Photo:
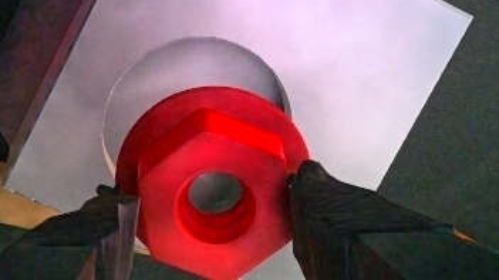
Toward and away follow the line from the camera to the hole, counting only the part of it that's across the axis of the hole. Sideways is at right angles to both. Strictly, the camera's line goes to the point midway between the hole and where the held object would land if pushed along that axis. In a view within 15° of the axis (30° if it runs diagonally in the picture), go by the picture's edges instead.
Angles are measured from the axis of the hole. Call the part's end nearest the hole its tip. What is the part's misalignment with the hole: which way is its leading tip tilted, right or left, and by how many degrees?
Right, 6 degrees
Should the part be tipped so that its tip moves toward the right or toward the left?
Its tip should move toward the left.
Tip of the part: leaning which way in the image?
Right
